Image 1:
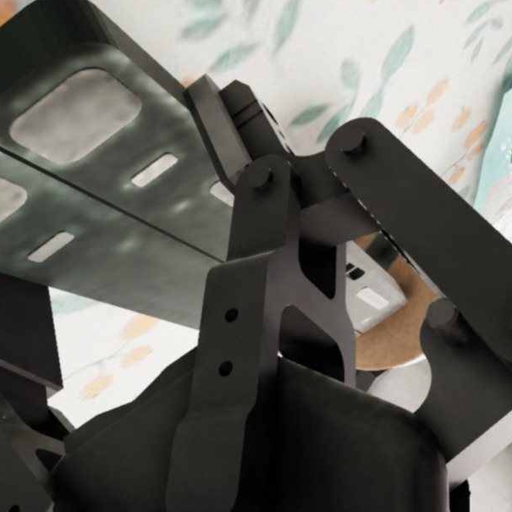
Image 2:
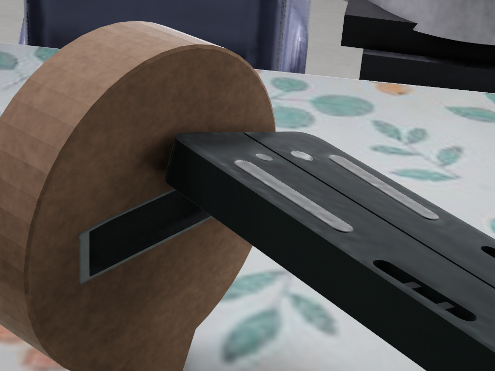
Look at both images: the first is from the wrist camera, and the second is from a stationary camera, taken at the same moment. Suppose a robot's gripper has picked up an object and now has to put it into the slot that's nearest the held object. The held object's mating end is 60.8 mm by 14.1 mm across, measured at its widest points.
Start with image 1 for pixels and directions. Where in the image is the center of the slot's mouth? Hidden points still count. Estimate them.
(367, 269)

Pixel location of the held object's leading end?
(356, 323)

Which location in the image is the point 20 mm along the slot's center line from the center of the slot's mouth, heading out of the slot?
(354, 266)

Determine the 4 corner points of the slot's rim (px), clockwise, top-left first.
(394, 216), (415, 235), (341, 322), (322, 302)

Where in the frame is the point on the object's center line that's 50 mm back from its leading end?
(326, 307)

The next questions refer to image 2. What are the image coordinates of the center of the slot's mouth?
(166, 216)

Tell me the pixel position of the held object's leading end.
(236, 152)

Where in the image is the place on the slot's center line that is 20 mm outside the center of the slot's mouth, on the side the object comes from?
(215, 241)

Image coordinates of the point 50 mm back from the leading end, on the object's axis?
(349, 224)

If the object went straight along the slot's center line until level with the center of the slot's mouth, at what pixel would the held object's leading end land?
(222, 145)

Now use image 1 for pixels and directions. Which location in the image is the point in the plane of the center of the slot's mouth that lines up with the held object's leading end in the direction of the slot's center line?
(360, 323)

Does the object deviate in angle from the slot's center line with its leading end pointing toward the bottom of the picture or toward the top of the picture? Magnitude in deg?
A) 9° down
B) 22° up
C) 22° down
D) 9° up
A

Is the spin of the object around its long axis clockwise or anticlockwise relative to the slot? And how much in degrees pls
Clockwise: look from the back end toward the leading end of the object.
Clockwise, 13°

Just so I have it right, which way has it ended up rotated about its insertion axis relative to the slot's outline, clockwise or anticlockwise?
Clockwise

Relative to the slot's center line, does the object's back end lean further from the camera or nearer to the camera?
Nearer

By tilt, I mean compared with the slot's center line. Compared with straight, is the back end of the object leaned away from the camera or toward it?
Toward the camera

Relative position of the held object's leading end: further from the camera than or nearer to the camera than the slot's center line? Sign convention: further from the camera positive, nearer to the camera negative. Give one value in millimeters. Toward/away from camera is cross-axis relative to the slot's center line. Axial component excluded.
+1.1

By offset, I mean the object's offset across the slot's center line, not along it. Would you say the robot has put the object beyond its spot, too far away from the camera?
Yes

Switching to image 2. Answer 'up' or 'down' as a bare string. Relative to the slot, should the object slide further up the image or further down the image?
down
